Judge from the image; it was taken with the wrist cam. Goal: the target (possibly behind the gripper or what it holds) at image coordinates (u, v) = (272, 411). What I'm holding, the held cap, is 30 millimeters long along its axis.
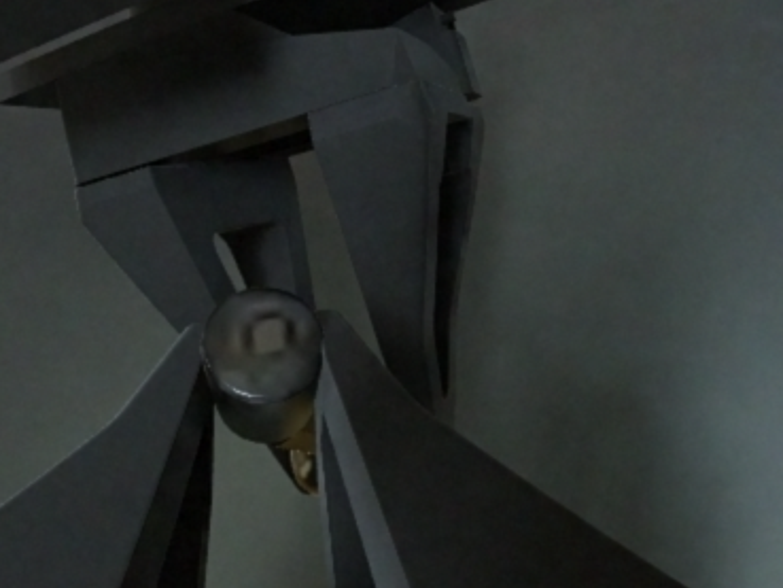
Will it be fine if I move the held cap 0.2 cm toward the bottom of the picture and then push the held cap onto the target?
Not yet. Swing the held cap's rear end 12.2° toward the bottom of the picture and 24.1° to the far side, pivoting on its leading end. Then make that move, and slide it straight on.
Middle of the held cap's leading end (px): [265, 396]
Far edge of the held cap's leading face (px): [220, 377]
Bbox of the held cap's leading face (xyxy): [215, 350, 315, 444]
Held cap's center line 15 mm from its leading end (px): [264, 372]
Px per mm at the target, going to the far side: 5.4
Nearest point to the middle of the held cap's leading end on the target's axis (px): [259, 407]
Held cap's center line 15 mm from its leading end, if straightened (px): [217, 380]
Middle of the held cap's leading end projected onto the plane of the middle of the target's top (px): [278, 401]
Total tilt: 26.8°
